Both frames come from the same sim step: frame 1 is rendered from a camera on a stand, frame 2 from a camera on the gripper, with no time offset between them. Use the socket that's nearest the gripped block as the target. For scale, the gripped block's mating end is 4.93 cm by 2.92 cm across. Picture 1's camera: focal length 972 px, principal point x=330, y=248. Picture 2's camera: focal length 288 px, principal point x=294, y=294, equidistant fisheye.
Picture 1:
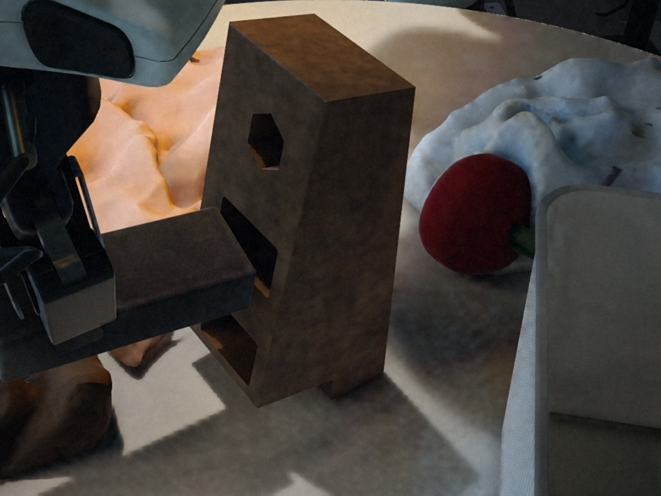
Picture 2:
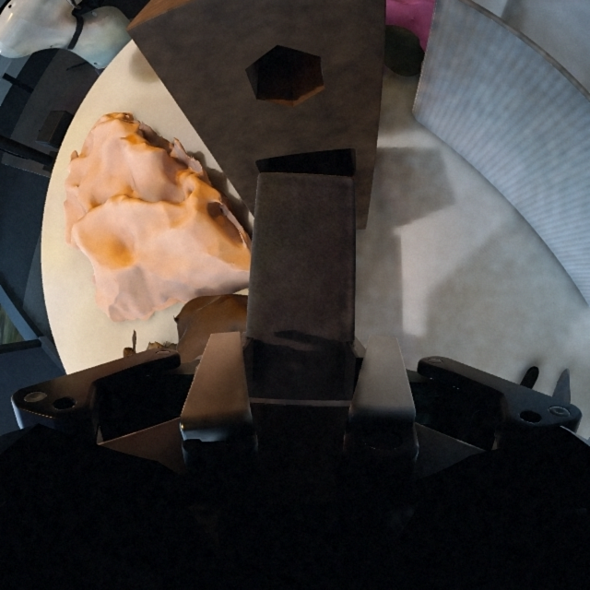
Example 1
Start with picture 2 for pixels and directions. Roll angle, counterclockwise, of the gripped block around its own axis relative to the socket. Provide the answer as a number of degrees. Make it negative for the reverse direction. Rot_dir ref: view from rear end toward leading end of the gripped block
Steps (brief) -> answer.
Across its leading end, its midline runs from x=261, y=183 to x=350, y=187
Matched to the socket, that would run from x=263, y=186 to x=350, y=184
So it's rolled about 9° clockwise
Final answer: -9

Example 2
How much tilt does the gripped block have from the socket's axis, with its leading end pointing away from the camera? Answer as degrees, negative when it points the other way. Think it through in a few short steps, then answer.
Leading end at x=306, y=184
50 mm back along its center line: x=302, y=274
If it were straight, that would be at x=311, y=271
The difference has a component of 3.2 px away from the camera
At about 0.57 px/mm, that's 3.2 / 0.57 = 5.6 mm
Its rear end leans asin(5.6 / 50) = 6° that way, so its leading end points towards the camera
Final answer: -6

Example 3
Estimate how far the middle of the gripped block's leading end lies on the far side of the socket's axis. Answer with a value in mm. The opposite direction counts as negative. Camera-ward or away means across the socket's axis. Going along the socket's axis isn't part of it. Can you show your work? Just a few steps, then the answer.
Picture 2: leading end at x=306, y=184, socket at x=308, y=170
Picture 1: leading end at x=233, y=256, socket at x=245, y=246
Let g be the gap along the axis, d the offset away from picture 2's camera, and s the offset to the right in picture 2
s ≈ -1.8 mm
In picture 2 it looks 7.6 mm out along the axis: 0.8 g + 0.6 d = 7.6
In picture 1 it looks 3.7 mm across the axis (down is positive): 0.67 d + 0.74 s = 3.7
Solving: g = 3.9 mm, d = 7.5 mm
Final answer: 7.5

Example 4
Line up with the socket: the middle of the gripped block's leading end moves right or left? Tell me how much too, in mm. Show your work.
Leading end at x=306, y=184, socket at x=308, y=170
Gap along the axis ≈ 4.0 mm
Pushed straight in, it lands at x=305, y=178
Its miss has a component of 3.3 px left
Scale that way ≈ 1.85 px/mm
Offset = 3.3 / 1.85 = 1.8 mm
Final answer: 1.8 mm right

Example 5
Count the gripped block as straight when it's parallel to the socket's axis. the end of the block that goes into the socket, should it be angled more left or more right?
left

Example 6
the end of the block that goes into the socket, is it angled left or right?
right
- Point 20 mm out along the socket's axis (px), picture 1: x=211, y=254
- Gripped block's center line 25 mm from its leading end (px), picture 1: x=188, y=268
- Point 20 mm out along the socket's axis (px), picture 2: x=310, y=202
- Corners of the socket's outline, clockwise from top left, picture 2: x=253, y=160, x=356, y=147, x=355, y=182, x=268, y=191
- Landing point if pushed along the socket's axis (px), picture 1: x=240, y=254

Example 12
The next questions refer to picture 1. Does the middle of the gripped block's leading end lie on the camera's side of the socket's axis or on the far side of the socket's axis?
Far side

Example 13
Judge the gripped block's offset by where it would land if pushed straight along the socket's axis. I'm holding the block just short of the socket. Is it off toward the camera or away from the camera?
It's off away from the camera.

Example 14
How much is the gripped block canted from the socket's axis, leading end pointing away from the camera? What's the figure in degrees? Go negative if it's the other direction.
-8
